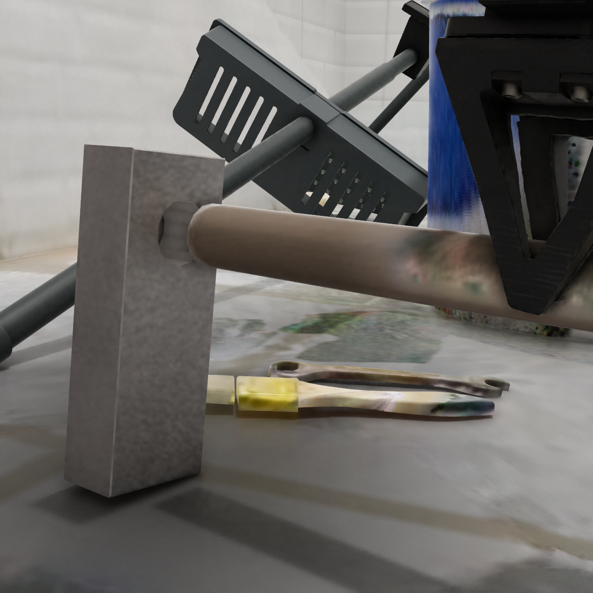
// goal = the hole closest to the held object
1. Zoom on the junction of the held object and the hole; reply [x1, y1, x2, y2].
[90, 100, 420, 430]
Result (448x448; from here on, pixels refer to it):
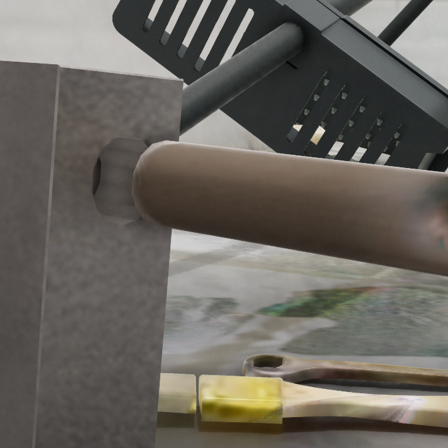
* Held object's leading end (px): (161, 183)
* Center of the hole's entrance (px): (125, 180)
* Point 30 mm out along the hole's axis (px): (200, 191)
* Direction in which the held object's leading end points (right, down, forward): [-0.79, -0.14, 0.59]
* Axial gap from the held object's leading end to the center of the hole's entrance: 6.6 mm
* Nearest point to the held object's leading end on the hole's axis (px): (141, 182)
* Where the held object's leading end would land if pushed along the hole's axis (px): (145, 181)

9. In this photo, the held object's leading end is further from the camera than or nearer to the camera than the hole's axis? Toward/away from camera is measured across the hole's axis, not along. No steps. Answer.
Further

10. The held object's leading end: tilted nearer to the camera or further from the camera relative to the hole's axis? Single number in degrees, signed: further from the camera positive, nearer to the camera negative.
0
